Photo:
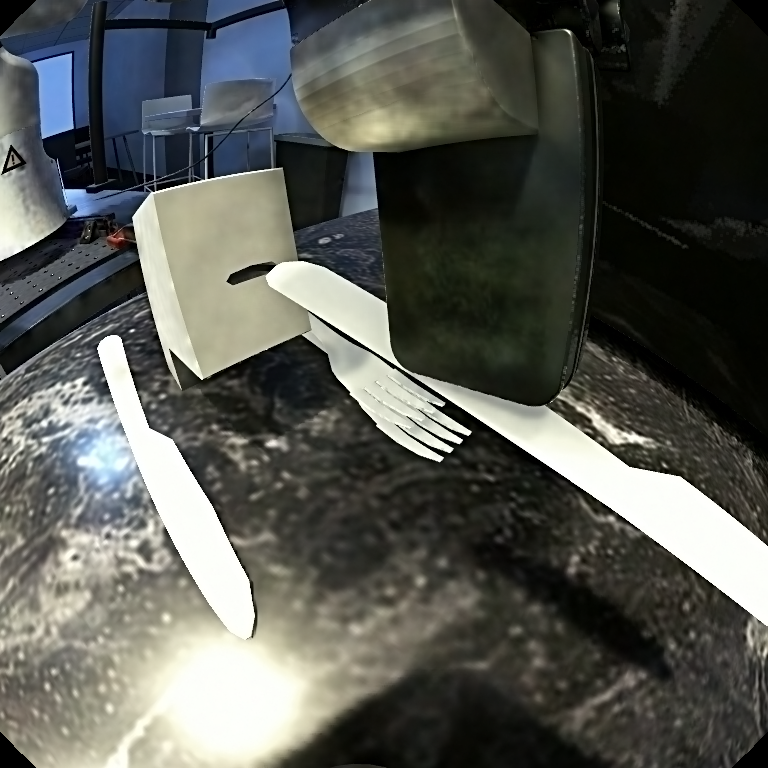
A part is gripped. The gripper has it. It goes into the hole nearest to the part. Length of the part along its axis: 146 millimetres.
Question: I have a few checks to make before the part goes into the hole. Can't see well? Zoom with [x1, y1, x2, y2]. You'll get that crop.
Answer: [170, 110, 420, 360]
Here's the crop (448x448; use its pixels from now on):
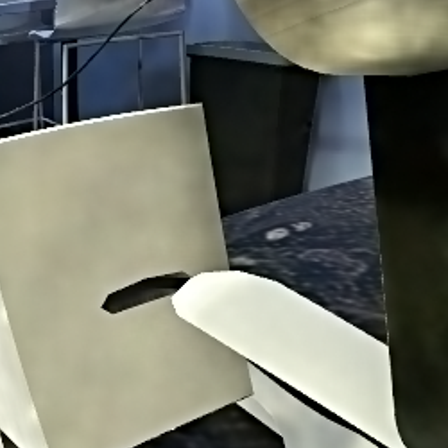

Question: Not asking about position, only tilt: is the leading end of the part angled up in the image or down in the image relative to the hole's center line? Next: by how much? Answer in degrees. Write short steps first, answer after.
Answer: Leading end at (200, 280)
20 mm back along its center line: (331, 354)
If it were straight, that would be at (315, 286)
The difference has a component of 67.5 px down in the image
At about 11.3 px/mm, that's 67.5 / 11.3 = 6.0 mm
Its tail end leans asin(6.0 / 20) = 17° that way, so its leading end points up in the image
Answer: 17 deg up

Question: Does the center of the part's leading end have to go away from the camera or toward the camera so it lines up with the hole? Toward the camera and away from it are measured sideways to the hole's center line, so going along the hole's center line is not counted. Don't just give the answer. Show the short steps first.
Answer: Leading end at (200, 280), hole at (147, 290)
Gap along the axis ≈ 21.3 mm
Pushed straight in, it lands at (126, 278)
Its miss has a component of 22.7 px toward the camera
Scale that way ≈ 6.52 px/mm
Offset = 22.7 / 6.52 = 3.5 mm
Answer: away

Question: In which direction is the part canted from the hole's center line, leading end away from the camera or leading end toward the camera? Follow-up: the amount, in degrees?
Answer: 11 deg toward
